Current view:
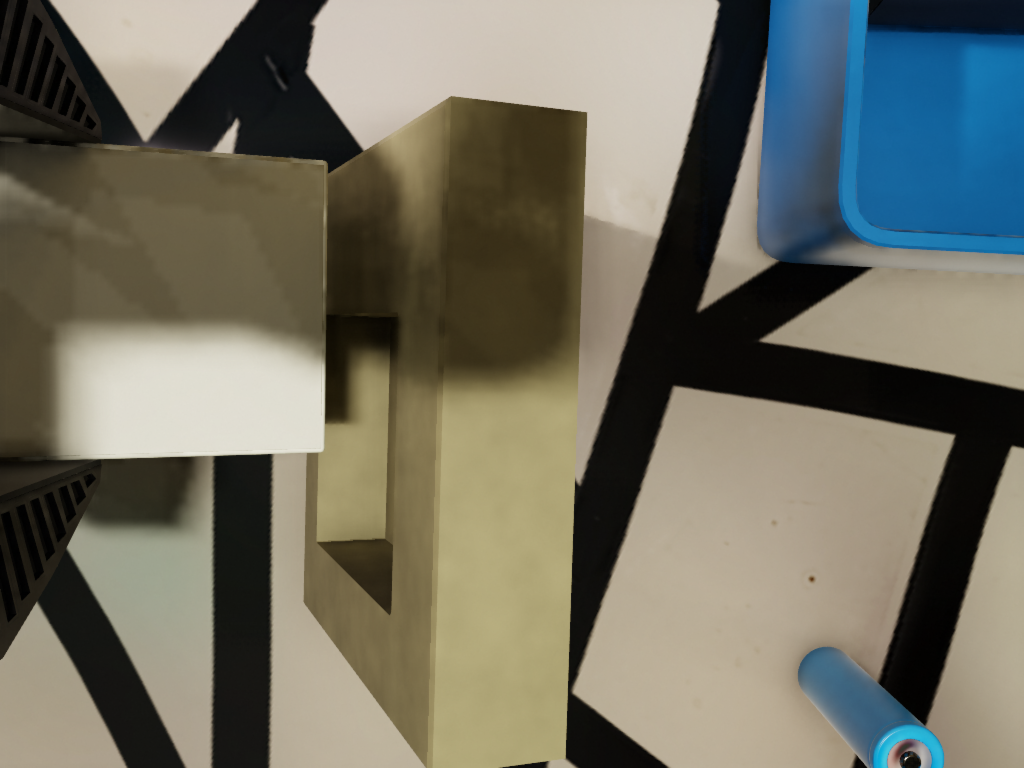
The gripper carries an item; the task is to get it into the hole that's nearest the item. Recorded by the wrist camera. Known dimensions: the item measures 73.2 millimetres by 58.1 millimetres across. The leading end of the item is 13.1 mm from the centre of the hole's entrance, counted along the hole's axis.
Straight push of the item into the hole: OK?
No. Move the item 32 mm toward the bottom of the picture and 3 mm to the near side. Then guide it straight in.
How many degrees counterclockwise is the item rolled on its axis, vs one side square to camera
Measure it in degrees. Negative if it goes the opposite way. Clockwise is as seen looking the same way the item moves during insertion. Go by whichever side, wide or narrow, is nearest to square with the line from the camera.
-0.3
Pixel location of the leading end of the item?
(294, 306)
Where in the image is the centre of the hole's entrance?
(351, 444)
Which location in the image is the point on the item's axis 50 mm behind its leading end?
(58, 301)
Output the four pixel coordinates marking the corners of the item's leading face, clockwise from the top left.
(269, 193), (329, 160), (326, 453), (268, 414)
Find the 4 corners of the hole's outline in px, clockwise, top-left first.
(321, 314), (398, 312), (391, 617), (316, 542)
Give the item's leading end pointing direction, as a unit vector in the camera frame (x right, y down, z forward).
[0.93, -0.01, 0.38]
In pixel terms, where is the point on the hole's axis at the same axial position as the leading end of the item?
(294, 445)
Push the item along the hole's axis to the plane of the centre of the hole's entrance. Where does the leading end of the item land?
(350, 308)
